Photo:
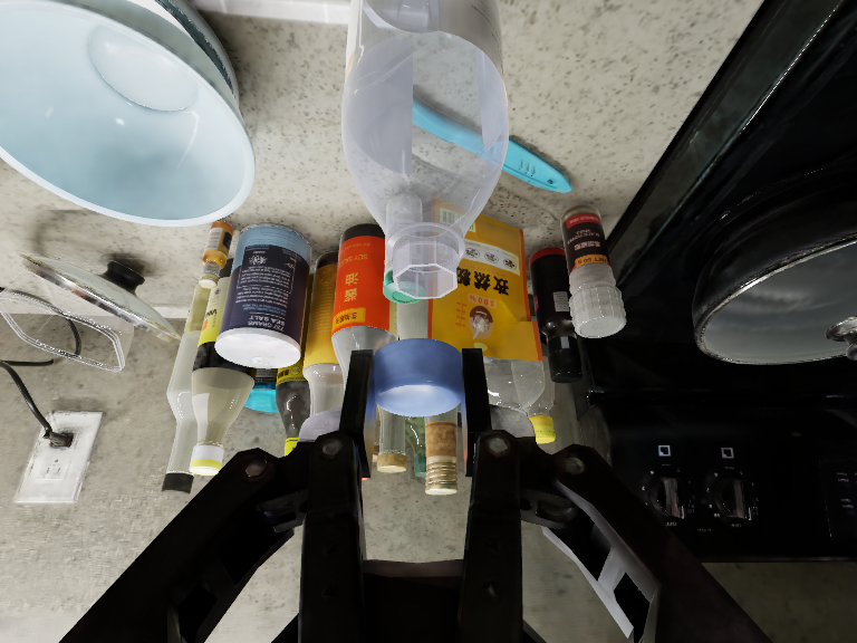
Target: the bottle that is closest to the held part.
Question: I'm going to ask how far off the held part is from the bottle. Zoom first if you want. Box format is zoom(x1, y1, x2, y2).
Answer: zoom(340, 190, 620, 470)
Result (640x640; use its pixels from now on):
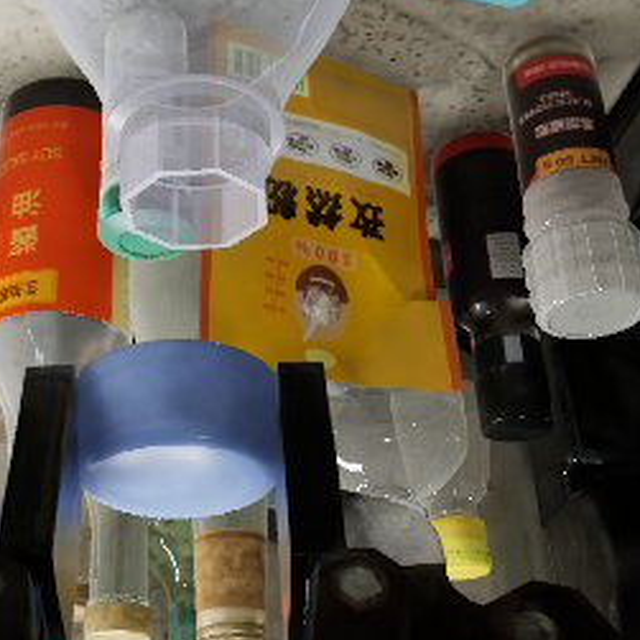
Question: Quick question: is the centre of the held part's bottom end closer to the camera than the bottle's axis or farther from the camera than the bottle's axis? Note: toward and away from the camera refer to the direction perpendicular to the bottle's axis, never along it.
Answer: Closer
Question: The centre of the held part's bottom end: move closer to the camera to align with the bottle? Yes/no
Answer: No
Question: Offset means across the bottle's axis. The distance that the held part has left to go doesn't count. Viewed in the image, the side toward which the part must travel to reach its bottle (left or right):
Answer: Right
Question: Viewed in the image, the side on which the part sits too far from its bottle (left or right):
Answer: Left
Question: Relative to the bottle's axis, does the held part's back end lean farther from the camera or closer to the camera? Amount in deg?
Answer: 5° closer
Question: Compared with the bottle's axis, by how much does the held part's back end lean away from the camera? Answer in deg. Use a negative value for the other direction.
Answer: -5
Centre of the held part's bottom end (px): (177, 391)
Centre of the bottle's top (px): (194, 211)
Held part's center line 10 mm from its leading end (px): (177, 449)
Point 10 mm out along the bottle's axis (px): (195, 261)
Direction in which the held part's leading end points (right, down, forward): [-0.01, -0.84, 0.55]
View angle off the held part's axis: 61°
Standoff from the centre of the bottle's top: 36 mm
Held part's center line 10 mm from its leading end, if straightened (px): (177, 451)
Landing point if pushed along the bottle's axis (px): (178, 200)
